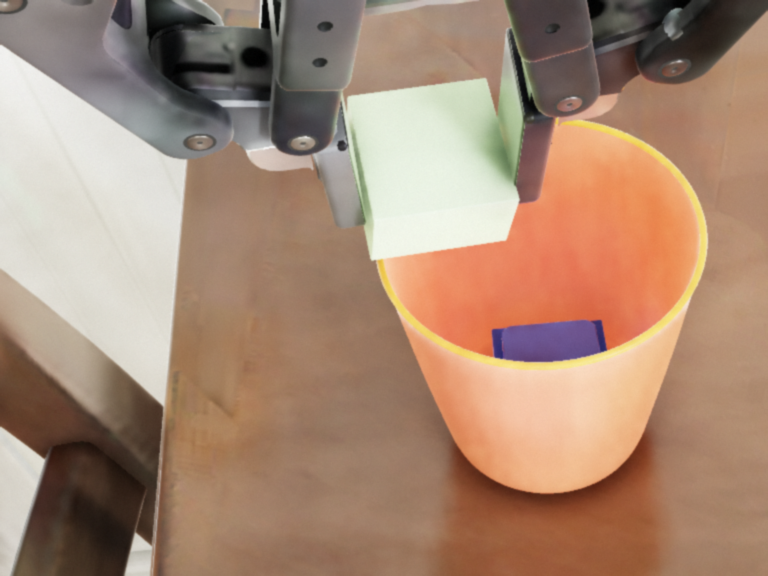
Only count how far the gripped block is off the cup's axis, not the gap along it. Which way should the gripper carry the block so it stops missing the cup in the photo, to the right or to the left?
It should carry it to the right.

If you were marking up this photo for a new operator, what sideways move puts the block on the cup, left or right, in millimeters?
Right, 25 mm

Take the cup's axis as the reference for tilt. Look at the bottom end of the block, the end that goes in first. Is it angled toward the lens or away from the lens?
away

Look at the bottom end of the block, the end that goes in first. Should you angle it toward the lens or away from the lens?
toward

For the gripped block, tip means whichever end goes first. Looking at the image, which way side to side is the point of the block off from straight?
Left

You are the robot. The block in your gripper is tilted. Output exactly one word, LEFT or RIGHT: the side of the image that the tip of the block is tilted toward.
LEFT

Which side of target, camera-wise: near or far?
Far.

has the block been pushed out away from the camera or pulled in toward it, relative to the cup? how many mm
pushed out away from the camera, 6 mm

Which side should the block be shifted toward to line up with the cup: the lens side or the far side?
the lens side

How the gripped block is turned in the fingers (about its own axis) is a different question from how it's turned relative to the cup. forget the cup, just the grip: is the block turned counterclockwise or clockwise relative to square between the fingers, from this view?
counterclockwise

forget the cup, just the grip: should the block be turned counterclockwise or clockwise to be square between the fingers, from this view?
clockwise

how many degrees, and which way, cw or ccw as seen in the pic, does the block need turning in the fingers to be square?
3.6° cw
